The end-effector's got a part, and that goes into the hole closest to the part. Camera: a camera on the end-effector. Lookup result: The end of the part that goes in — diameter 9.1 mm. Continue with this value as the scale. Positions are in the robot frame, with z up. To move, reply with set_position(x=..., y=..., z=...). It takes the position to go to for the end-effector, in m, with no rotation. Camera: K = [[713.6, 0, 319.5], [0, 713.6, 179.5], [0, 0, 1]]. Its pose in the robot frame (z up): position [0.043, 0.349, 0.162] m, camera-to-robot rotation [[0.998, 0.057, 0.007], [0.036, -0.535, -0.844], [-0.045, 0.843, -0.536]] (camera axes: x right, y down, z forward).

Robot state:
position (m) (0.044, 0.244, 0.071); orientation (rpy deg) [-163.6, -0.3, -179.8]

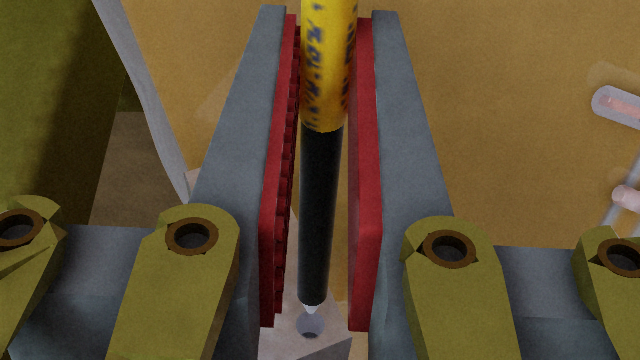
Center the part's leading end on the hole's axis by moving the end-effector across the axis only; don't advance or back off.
set_position(x=0.044, y=0.244, z=0.067)
